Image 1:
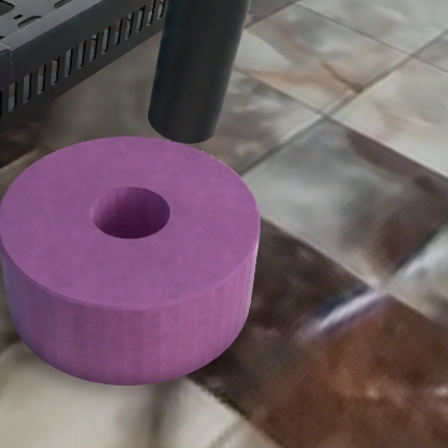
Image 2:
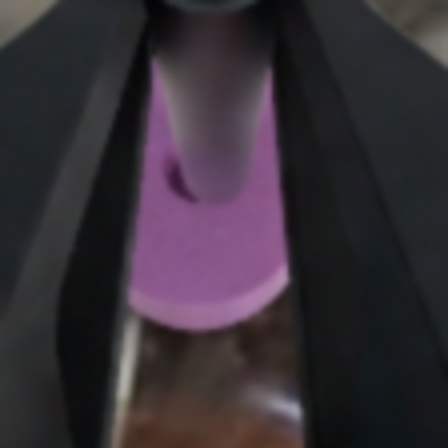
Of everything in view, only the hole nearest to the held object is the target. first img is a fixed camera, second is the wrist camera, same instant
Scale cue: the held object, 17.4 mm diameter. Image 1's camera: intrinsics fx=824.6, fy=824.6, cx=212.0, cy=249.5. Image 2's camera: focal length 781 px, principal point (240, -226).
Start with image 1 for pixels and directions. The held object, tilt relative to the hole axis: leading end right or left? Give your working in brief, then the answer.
Leading end at (183, 119)
20 mm back along its center line: (197, 53)
If it were straight, that would be at (186, 47)
The difference has a component of 11.5 px right
At about 4.35 px/mm, that's 11.5 / 4.35 = 2.6 mm
Its back end leans asin(2.6 / 20) = 7° that way, so its leading end points left
Answer: Left
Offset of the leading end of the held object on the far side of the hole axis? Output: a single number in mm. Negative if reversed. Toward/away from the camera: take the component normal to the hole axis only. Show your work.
Image 1: leading end at (183, 119), hole at (130, 212)
Image 2: leading end at (216, 166), hole at (199, 161)
Let g be the gap along the axis, d the offset away from image 1's camera, and s the offset to the right in image 1
s ≈ 13.3 mm
In image 1 it looks 22.8 mm out along the axis: 0.76 g + 0.65 d - 0.03 s = 22.8
In image 2 it looks 4.2 mm across the axis (right is positive): 0.84 d + 0.54 s = 4.2
Solving: g = 33.6 mm, d = -3.6 mm
Answer: -3.6
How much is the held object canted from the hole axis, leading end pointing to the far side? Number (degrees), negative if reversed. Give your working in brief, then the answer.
If it were straight, the held object would be seen about 56° from end-on
It's seen about 51° from end-on
Its back end leans 56 - 51 = 5° to the near side, so its leading end points to the far side
Answer: 5
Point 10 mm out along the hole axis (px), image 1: (130, 183)
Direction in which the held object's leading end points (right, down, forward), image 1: [-0.20, 0.65, 0.74]
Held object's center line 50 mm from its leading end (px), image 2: (215, 123)
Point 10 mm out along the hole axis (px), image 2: (198, 149)
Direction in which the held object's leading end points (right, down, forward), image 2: [-0.02, 0.59, 0.81]
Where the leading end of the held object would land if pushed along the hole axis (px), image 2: (216, 208)
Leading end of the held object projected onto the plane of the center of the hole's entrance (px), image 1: (178, 221)
